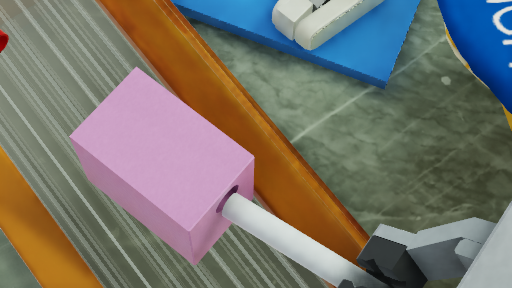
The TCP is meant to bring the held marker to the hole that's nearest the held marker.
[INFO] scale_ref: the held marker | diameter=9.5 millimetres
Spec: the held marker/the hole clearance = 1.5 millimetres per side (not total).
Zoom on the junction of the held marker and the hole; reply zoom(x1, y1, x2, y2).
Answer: zoom(200, 150, 330, 280)
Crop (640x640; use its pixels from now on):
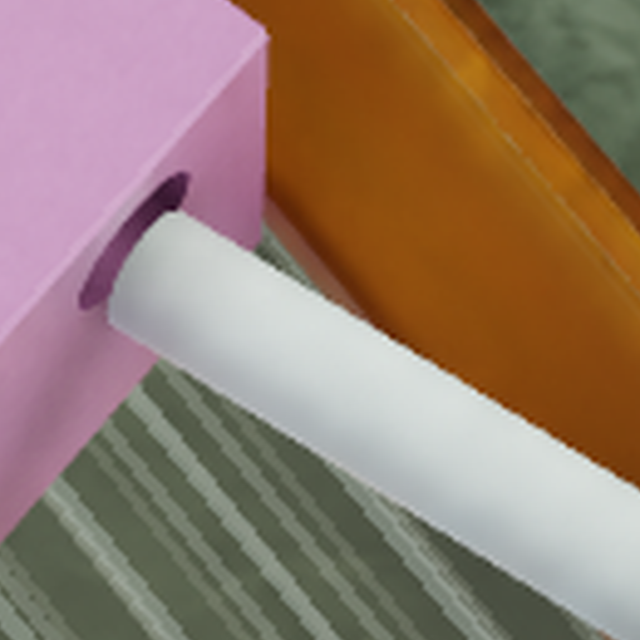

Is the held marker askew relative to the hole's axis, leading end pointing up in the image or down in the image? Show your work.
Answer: Leading end at (147, 268)
30 mm back along its center line: (494, 482)
If it were straight, that would be at (476, 525)
The difference has a component of 44.9 px up in the image
At about 14.34 px/mm, that's 44.9 / 14.34 = 3.1 mm
Its back end leans asin(3.1 / 30) = 6° that way, so its leading end points down in the image
Answer: Down

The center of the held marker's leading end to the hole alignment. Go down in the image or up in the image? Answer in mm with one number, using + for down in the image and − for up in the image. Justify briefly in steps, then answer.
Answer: Leading end at (147, 268), hole at (134, 240)
Gap along the axis ≈ 1.7 mm
Pushed straight in, it lands at (128, 254)
Its miss has a component of 14.3 px down in the image
Scale that way ≈ 13.99 px/mm
Offset = 14.3 / 13.99 = 1.0 mm
Answer: -1.0

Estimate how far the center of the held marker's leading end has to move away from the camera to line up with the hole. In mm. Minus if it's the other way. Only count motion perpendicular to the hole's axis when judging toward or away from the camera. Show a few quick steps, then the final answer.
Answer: Leading end at (147, 268), hole at (134, 240)
Gap along the axis ≈ 1.7 mm
Pushed straight in, it lands at (128, 254)
Its miss has a component of 3.7 px away from the camera
Scale that way ≈ 3.02 px/mm
Offset = 3.7 / 3.02 = 1.2 mm
Answer: -1.2

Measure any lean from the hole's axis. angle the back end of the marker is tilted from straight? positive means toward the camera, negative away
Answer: +7°

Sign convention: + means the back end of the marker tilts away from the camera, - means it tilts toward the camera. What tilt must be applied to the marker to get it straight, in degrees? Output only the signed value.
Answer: +7

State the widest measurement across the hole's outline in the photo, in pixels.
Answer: 174

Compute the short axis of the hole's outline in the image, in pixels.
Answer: 38

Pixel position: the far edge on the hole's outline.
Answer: (149, 252)

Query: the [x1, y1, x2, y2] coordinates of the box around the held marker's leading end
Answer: [107, 211, 186, 325]

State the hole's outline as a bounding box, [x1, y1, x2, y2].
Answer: [77, 170, 189, 310]

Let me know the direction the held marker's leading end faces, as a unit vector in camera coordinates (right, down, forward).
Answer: [-0.81, -0.48, 0.33]

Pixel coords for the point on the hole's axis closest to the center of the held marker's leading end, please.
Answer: (152, 255)
